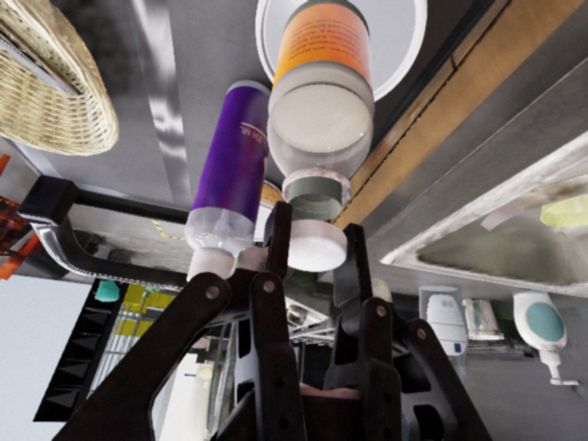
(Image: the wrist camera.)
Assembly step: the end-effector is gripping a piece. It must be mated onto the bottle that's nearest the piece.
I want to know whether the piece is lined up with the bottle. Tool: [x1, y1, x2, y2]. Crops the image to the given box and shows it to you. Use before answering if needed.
[250, 150, 410, 310]
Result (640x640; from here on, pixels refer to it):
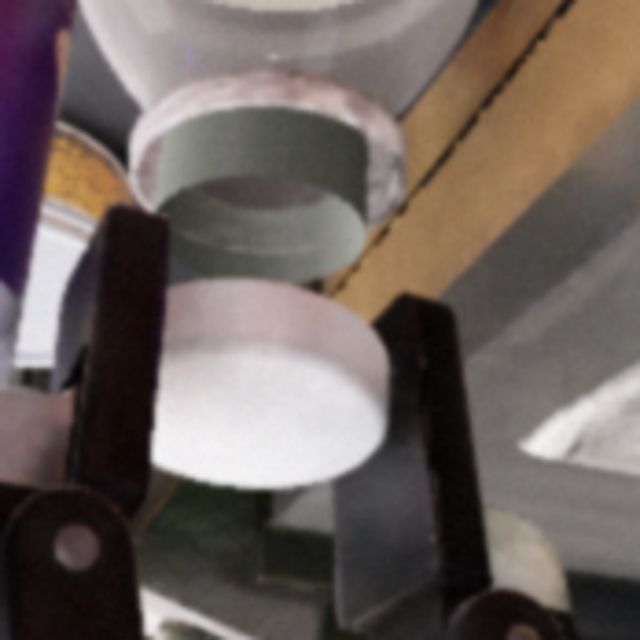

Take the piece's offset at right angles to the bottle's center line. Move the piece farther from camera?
No

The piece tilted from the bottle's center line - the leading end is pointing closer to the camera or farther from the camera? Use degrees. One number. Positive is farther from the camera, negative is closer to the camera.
8

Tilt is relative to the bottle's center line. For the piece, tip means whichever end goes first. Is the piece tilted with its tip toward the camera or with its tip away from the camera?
It's tilted 8° with its tip away from the camera.

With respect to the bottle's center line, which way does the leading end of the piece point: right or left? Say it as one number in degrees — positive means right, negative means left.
1

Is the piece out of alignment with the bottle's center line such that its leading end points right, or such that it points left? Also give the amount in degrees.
right, 1°
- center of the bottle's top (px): [267, 187]
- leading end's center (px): [246, 360]
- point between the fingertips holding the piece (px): [257, 286]
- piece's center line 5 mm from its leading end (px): [243, 395]
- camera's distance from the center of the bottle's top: 13.5 cm
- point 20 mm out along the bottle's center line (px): [258, 332]
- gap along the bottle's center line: 19.5 mm
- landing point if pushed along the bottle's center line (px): [255, 227]
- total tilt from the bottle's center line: 8°
